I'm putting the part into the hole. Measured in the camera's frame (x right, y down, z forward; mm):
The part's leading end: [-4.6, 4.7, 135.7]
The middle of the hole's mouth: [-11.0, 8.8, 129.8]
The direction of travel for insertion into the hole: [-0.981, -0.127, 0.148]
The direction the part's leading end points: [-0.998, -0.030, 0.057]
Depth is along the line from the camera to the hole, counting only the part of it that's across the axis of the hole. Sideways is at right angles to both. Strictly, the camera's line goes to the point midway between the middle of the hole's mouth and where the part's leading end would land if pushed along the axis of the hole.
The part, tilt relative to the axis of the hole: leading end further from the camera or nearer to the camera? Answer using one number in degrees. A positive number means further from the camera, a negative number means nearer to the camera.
-5

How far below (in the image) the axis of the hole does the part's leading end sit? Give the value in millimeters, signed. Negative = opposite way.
-5

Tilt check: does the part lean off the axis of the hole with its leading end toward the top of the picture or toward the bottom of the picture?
Down

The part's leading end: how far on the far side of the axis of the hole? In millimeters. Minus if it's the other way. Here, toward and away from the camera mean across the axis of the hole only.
+6
